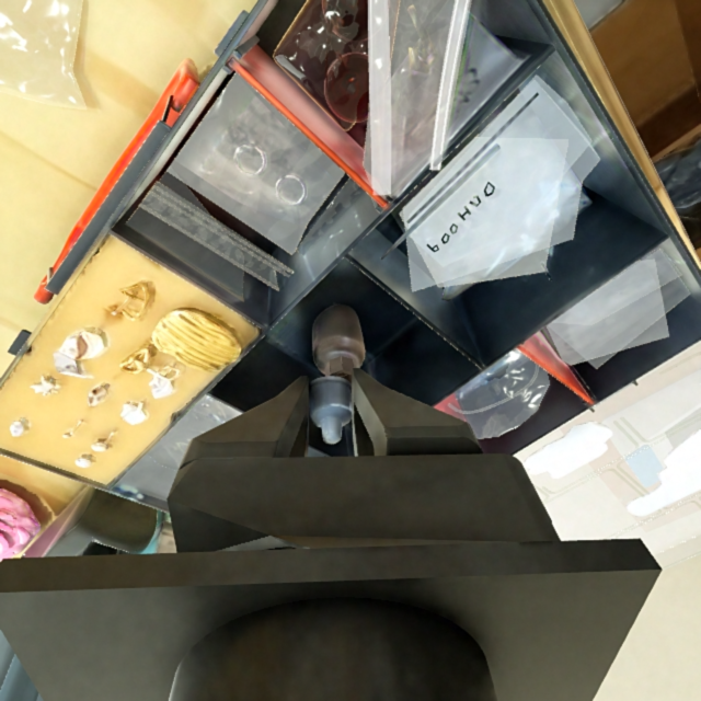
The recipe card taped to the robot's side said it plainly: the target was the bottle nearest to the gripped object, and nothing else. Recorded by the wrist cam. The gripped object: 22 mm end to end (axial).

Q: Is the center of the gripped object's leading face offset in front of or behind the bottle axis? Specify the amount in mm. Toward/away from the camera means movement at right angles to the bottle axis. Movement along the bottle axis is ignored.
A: in front, 3.1 mm
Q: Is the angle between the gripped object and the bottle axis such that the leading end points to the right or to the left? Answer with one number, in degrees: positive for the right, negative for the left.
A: +2.5
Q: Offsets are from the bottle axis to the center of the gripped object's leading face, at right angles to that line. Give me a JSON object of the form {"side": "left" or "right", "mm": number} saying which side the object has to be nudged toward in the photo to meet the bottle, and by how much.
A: {"side": "right", "mm": 5.3}
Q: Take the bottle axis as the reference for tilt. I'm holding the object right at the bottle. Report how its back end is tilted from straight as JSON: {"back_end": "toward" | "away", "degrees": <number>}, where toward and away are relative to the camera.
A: {"back_end": "away", "degrees": 11.1}
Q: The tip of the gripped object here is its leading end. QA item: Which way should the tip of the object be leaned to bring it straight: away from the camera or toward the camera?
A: The tip should be leaned 11.1° away from the camera.
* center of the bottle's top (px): (342, 382)
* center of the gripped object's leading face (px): (329, 388)
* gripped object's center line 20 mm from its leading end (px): (331, 435)
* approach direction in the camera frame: [-0.10, -0.63, 0.77]
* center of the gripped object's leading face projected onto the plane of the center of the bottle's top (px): (328, 378)
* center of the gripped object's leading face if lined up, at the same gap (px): (344, 392)
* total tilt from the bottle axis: 11.3°
